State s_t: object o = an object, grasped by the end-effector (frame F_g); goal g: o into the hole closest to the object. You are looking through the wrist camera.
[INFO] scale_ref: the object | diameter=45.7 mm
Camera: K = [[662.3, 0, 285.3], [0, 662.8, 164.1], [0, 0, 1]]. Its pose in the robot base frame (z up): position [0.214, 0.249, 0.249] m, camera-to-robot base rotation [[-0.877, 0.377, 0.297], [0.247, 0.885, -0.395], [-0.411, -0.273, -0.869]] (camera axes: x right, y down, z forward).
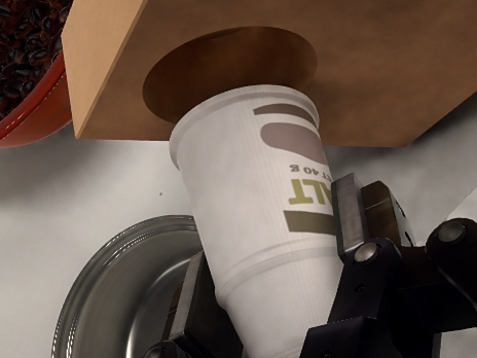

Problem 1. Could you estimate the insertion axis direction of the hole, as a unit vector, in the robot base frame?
[0.00, -1.00, 0.00]
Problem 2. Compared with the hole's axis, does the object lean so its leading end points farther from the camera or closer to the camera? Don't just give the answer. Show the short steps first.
If it were straight, the object would be seen about 63° from end-on
It's seen about 56° from end-on
Its rear end leans 63 - 56 = 7° closer to the camera, so its leading end points farther from the camera
Final answer: Farther
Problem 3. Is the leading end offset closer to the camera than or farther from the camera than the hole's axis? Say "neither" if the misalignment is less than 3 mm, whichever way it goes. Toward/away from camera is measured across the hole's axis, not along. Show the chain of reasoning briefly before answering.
Leading end at (244, 133), hole at (231, 82)
Gap along the axis ≈ 7.0 mm
Pushed straight in, it lands at (239, 113)
Its miss has a component of 32.5 px farther from the camera
Scale that way ≈ 1.71 px/mm
Offset = 32.5 / 1.71 = 19.0 mm
Final answer: Farther
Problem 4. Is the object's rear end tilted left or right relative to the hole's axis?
Right
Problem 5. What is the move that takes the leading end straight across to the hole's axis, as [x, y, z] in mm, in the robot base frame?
[-7.3, 0.0, 17.5]
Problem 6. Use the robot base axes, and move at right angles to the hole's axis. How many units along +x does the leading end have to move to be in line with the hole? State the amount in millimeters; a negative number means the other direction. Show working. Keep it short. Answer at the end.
Move right ≈ 0.3 mm, along [-0.93, 0.00, -0.37]
Move farther from the camera ≈ -18.9 mm, along [0.37, 0.00, -0.93]
x: 0.3 × -0.93 + -18.9 × 0.37 = -7.3 mm
Final answer: -7.3
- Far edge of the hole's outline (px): (242, 122)
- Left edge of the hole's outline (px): (145, 103)
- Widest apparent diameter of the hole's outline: 178 px
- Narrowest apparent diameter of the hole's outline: 94 px
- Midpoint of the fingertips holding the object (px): (289, 235)
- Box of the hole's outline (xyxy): [142, 26, 317, 127]
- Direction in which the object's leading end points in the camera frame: [-0.27, -0.82, 0.50]
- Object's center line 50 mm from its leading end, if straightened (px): (285, 293)
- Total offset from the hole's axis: 18.9 mm
